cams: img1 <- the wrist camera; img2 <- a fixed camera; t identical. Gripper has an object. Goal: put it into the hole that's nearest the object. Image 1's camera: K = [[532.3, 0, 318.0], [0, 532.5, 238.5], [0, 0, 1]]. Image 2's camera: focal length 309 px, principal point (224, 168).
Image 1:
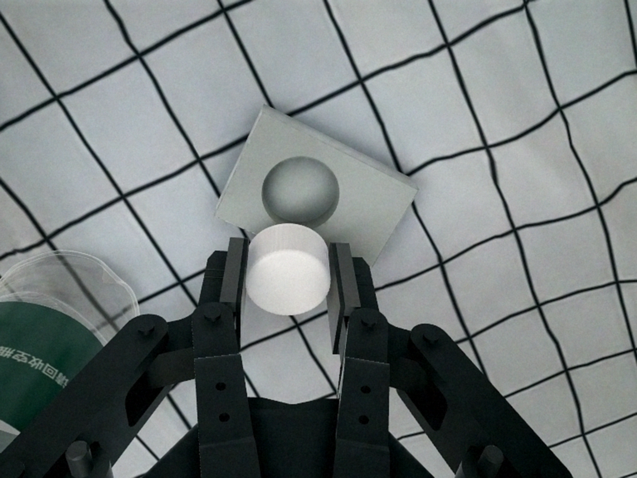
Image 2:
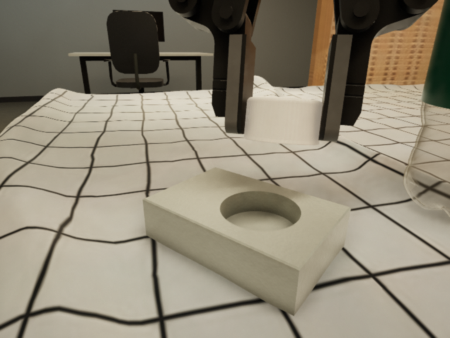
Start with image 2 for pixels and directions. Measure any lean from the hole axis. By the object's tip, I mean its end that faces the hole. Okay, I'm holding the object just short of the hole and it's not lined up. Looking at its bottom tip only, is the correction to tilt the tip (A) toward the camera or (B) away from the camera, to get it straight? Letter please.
B
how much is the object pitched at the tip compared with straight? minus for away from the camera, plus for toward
+12°
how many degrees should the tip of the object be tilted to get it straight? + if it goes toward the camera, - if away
-12°
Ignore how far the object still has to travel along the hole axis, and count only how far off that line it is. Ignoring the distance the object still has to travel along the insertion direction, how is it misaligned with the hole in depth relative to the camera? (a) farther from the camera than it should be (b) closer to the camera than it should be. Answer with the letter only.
a
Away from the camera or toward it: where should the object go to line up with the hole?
Toward it
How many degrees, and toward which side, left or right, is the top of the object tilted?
2 degrees, right
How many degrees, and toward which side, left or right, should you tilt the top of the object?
2 degrees, left
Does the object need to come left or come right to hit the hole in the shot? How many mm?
Left, 6.5 mm
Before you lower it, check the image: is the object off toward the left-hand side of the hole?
No
